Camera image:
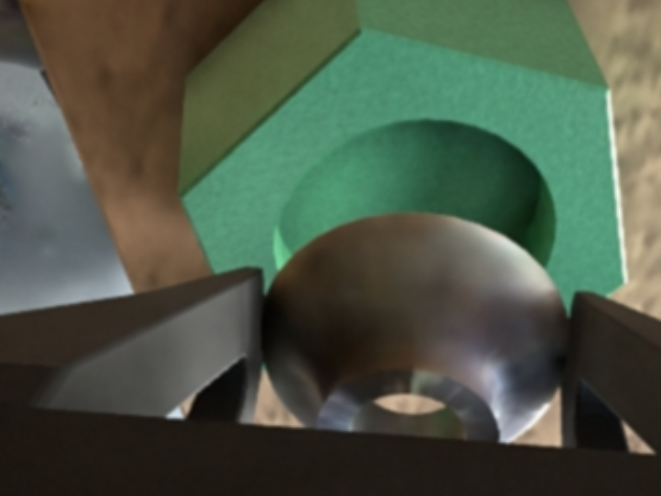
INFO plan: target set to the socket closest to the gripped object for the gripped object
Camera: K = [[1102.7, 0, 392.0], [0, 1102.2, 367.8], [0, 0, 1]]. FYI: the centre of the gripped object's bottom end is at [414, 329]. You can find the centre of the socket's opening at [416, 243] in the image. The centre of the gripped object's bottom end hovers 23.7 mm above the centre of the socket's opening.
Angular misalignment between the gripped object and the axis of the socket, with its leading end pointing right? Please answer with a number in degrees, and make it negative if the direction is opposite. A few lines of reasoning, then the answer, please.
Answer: Leading end at [414, 329]
10 mm back along its center line: [411, 379]
If it were straight, that would be at [423, 379]
The difference has a component of 11.7 px left
At about 7.47 px/mm, that's 11.7 / 7.47 = 1.6 mm
Its rear end leans asin(1.6 / 10) = 9° that way, so its leading end points right
So: 9
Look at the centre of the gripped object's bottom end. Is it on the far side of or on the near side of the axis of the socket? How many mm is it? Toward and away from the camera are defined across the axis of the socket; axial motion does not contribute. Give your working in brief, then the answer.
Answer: Leading end at [414, 329], socket at [416, 243]
Gap along the axis ≈ 23.7 mm
Pushed straight in, it lands at [397, 228]
Its miss has a component of 18.3 px to the near side
Scale that way ≈ 5.09 px/mm
Offset = 18.3 / 5.09 = 3.6 mm
So: Near side, 3.6 mm
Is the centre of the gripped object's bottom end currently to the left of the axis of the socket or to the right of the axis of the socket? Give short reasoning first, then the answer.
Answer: Leading end at [414, 329], socket at [416, 243]
Gap along the axis ≈ 23.7 mm
Pushed straight in, it lands at [397, 228]
Its miss has a component of 16.0 px left
Scale that way ≈ 6.37 px/mm
Offset = 16.0 / 6.37 = 2.5 mm
So: Left
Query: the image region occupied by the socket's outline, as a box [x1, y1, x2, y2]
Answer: [275, 120, 555, 347]
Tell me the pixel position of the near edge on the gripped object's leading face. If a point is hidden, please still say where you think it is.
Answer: [392, 206]
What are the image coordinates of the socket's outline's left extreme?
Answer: [277, 269]
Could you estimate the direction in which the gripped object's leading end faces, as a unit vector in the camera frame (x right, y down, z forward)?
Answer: [0.06, -0.69, 0.72]
